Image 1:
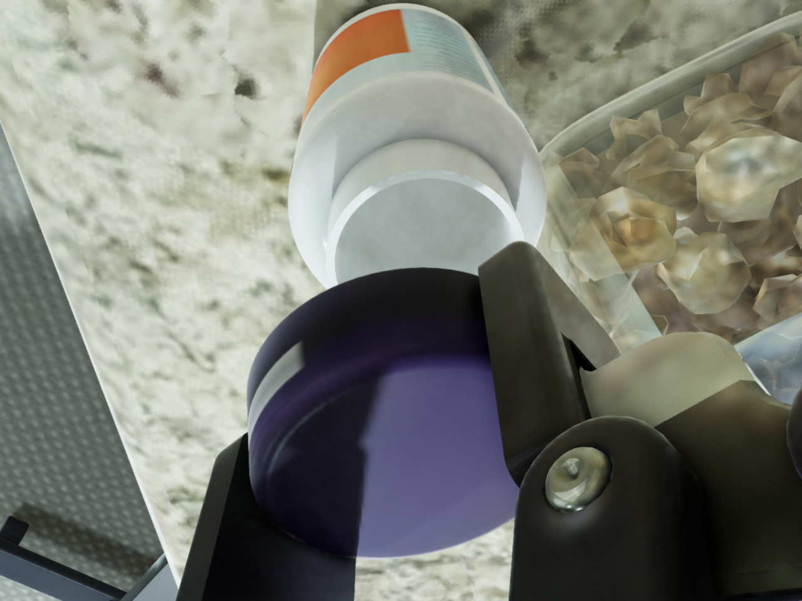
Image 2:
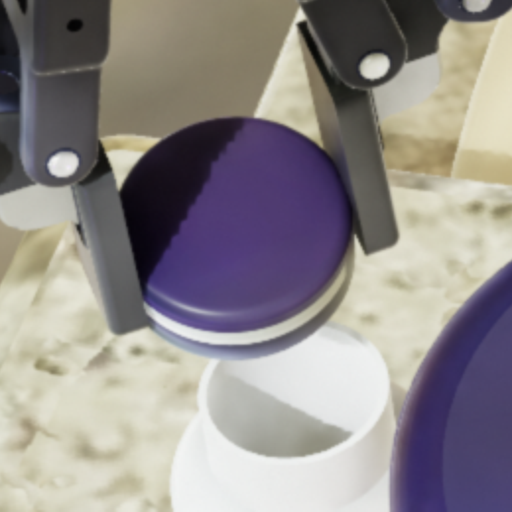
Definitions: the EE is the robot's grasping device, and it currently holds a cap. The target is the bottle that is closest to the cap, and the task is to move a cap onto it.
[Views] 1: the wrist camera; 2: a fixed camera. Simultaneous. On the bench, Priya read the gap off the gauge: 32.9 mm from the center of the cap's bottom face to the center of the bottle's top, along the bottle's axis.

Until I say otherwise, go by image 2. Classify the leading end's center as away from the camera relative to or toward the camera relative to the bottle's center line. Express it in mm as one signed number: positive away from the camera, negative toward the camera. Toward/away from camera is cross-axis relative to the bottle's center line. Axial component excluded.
+2.6
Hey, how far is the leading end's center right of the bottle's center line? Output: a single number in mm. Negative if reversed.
-5.3
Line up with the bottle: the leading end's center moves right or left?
right
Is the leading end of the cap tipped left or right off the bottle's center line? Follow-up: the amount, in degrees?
left, 1°
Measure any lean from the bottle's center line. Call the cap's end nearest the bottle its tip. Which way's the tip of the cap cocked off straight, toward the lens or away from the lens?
Away
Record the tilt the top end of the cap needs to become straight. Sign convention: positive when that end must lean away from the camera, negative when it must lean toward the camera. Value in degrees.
14°
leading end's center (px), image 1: (398, 382)
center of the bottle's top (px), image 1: (426, 264)
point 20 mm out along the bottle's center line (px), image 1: (435, 327)
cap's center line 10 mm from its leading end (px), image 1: (413, 441)
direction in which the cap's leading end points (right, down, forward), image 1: [-0.18, -0.65, 0.74]
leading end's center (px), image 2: (237, 257)
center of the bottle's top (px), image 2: (292, 389)
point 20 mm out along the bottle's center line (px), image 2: (279, 314)
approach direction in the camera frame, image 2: [0.13, 0.71, 0.70]
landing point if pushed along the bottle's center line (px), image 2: (261, 383)
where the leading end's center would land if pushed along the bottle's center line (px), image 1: (391, 267)
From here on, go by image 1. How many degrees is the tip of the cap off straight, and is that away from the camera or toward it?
12°, toward the camera
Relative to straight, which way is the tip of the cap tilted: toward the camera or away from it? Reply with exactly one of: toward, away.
toward
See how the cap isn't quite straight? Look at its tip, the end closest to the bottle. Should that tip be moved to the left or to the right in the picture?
Right
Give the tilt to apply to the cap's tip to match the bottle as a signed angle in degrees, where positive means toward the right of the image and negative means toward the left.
+7°
